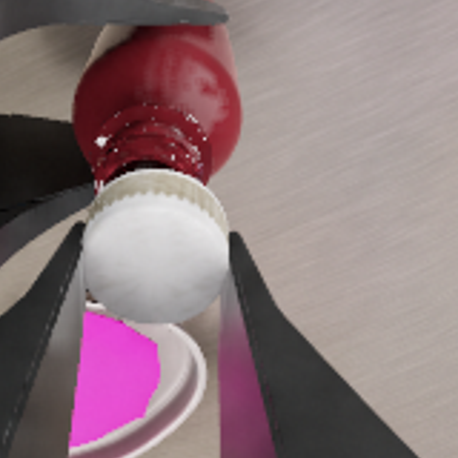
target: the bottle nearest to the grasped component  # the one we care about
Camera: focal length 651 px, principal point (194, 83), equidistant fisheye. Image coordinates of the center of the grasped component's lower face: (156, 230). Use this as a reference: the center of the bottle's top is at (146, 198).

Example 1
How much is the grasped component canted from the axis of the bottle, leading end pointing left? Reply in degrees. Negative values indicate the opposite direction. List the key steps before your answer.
Leading end at (156, 230)
10 mm back along its center line: (154, 257)
If it were straight, that would be at (154, 258)
The difference has a component of 0.3 px left
At about 4.98 px/mm, that's 0.3 / 4.98 = 0.1 mm
Its back end leans asin(0.1 / 10) = 1° that way, so its leading end points right
Final answer: -1
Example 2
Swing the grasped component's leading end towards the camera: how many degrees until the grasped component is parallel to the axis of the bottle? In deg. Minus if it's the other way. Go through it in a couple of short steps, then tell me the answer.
Leading end at (156, 230)
10 mm back along its center line: (154, 257)
If it were straight, that would be at (154, 258)
The difference has a component of 1.0 px closer to the camera
At about 3.97 px/mm, that's 1.0 / 3.97 = 0.3 mm
Its back end leans asin(0.3 / 10) = 2° that way, so its leading end points farther from the camera
Final answer: +2
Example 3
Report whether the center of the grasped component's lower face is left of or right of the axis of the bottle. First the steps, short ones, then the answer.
Leading end at (156, 230), bottle at (146, 198)
Gap along the axis ≈ 20.3 mm
Pushed straight on, it lands at (161, 184)
Its miss has a component of 12.9 px right
Scale that way ≈ 4.12 px/mm
Offset = 12.9 / 4.12 = 3.1 mm
Final answer: Right
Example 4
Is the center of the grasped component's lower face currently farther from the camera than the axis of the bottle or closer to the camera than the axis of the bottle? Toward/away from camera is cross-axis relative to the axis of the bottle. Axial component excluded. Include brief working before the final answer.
Leading end at (156, 230), bottle at (146, 198)
Gap along the axis ≈ 20.3 mm
Pushed straight on, it lands at (161, 184)
Its miss has a component of 15.7 px closer to the camera
Scale that way ≈ 3.53 px/mm
Offset = 15.7 / 3.53 = 4.4 mm
Final answer: Closer
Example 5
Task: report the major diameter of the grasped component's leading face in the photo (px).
141 px
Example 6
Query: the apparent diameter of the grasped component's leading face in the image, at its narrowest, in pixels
117 px
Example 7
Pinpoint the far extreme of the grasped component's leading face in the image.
(150, 286)
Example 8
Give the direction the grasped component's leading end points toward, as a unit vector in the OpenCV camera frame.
[0.00, -0.33, 0.94]
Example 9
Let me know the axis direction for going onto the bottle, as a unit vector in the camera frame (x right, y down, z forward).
[0.00, -0.35, 0.94]
